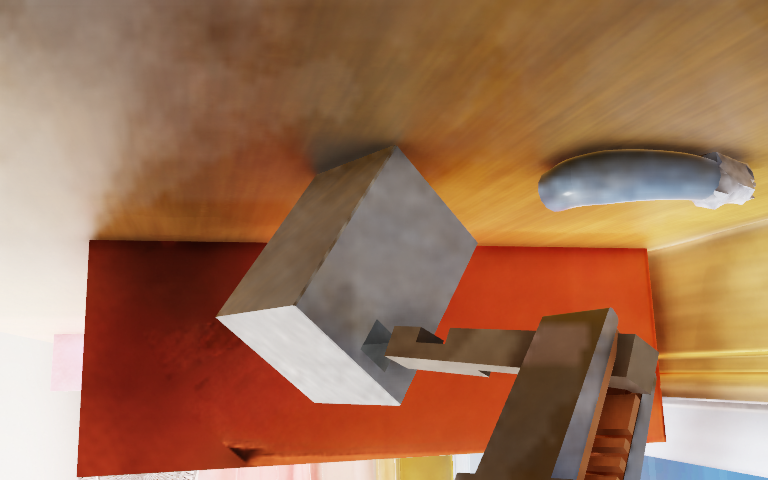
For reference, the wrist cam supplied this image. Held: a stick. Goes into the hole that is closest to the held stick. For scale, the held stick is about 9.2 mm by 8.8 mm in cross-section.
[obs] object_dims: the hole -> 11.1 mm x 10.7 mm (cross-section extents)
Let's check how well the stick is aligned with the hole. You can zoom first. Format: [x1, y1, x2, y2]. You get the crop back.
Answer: [340, 240, 530, 430]
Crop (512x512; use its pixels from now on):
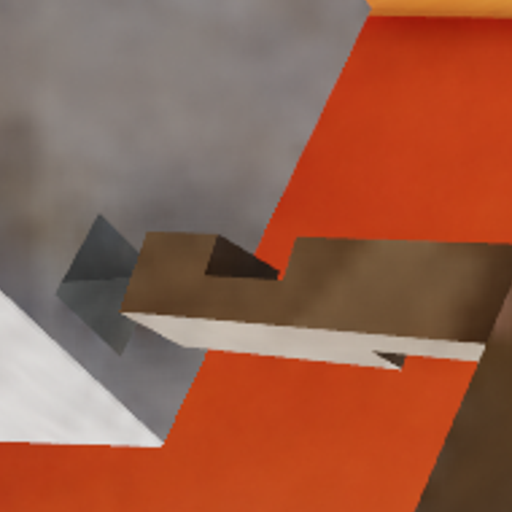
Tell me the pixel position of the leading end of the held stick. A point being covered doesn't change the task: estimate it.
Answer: (164, 289)
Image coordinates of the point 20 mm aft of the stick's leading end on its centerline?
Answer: (300, 298)
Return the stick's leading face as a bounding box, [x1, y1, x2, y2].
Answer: [118, 231, 208, 345]
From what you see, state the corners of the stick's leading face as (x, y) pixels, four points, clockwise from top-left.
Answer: (147, 231), (208, 267), (181, 345), (118, 311)
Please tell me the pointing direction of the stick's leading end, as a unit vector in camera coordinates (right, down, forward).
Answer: [-0.62, 0.08, 0.78]
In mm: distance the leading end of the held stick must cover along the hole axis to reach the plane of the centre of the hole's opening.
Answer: 8.7 mm
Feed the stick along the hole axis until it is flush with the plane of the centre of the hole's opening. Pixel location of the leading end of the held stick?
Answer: (108, 292)
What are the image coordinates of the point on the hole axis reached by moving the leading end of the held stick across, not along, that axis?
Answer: (165, 281)
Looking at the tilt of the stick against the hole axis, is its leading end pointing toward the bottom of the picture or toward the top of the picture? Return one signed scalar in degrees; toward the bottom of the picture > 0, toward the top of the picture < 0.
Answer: -5
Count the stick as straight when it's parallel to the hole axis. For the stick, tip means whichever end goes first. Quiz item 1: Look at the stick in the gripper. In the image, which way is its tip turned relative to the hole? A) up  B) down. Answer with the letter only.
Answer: A
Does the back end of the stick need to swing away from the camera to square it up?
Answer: Yes
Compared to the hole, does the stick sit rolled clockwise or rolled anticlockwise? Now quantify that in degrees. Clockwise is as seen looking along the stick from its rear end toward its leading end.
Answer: 14° anticlockwise
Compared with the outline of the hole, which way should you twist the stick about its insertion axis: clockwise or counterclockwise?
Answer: Twist it clockwise.
